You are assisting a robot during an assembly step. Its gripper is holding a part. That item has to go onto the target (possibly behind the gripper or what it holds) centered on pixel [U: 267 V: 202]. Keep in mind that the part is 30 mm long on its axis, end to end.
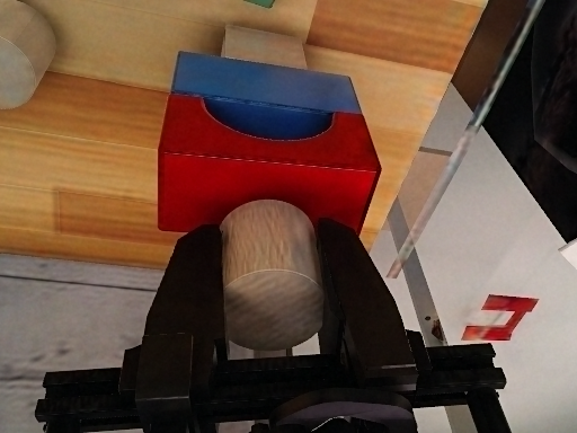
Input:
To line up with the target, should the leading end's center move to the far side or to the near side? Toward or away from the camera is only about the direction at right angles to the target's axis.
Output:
near side
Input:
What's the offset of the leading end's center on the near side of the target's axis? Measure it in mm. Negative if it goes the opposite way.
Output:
-10.2
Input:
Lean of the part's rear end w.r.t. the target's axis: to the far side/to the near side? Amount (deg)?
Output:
near side, 5°
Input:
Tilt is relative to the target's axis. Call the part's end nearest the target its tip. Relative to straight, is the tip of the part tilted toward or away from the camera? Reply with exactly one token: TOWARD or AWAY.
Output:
AWAY
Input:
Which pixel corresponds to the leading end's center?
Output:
(266, 239)
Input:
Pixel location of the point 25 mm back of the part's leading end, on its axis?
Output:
(270, 300)
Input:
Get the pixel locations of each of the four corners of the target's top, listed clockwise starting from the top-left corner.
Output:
(157, 149), (384, 169), (357, 246), (156, 233)
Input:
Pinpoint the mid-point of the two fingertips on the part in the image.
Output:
(266, 247)
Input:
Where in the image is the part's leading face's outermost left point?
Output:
(216, 242)
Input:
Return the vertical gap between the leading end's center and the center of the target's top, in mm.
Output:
4.3 mm
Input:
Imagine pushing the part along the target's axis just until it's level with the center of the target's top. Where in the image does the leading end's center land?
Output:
(265, 228)
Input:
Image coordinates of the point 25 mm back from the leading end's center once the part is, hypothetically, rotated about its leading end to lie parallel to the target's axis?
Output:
(270, 307)
